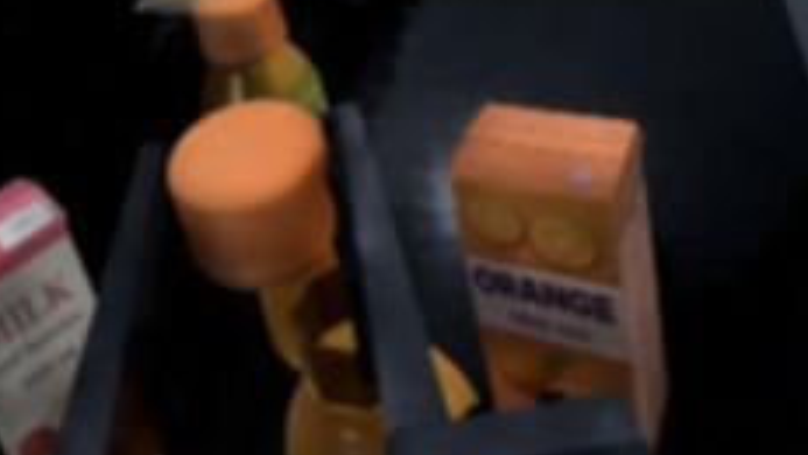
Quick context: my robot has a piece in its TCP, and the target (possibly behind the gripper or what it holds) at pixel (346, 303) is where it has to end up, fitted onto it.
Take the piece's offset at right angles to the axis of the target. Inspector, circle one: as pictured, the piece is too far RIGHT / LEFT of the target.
Left
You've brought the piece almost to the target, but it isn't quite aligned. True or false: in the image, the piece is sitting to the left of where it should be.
True
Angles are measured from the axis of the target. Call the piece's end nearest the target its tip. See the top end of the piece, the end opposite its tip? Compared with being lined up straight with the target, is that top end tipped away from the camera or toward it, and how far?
Toward the camera, 3 degrees.
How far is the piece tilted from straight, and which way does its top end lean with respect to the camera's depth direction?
3 degrees, top end toward the camera
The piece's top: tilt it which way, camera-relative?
Away from the camera.
